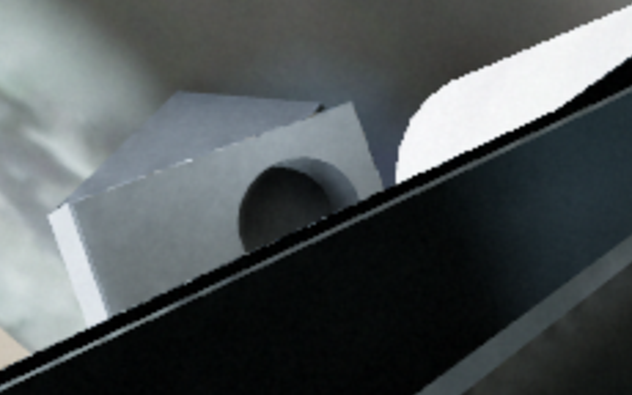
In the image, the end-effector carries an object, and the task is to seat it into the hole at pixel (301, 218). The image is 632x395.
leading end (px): (498, 180)
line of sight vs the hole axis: 15°
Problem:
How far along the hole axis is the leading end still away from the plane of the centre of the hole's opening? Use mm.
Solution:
Can't tell exactly from nearly end-on: probably 142 to 171 mm. A side view would help.
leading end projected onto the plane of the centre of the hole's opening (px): (217, 243)
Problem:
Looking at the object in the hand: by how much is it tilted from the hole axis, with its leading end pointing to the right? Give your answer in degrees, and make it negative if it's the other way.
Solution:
-2
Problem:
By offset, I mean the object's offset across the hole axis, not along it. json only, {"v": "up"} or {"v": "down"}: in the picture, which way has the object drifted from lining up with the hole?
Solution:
{"v": "down"}
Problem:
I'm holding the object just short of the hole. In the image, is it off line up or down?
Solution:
down
